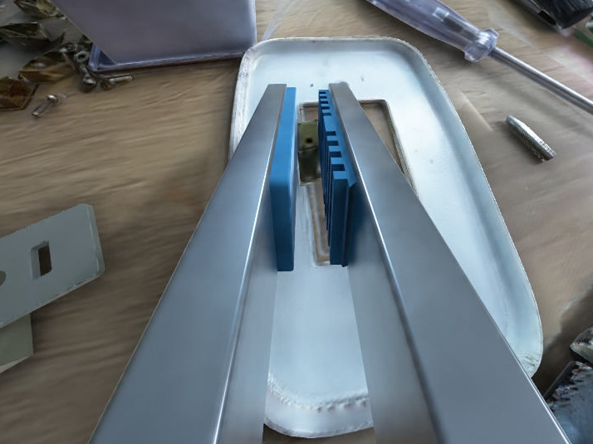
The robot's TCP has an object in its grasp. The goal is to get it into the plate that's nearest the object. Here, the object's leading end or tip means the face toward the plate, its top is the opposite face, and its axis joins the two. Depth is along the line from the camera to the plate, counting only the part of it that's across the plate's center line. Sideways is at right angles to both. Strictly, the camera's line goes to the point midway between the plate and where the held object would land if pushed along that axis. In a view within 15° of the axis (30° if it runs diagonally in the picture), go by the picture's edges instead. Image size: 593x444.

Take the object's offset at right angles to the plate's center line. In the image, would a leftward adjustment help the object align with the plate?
No

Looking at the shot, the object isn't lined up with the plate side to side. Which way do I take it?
Right

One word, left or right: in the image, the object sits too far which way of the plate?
left
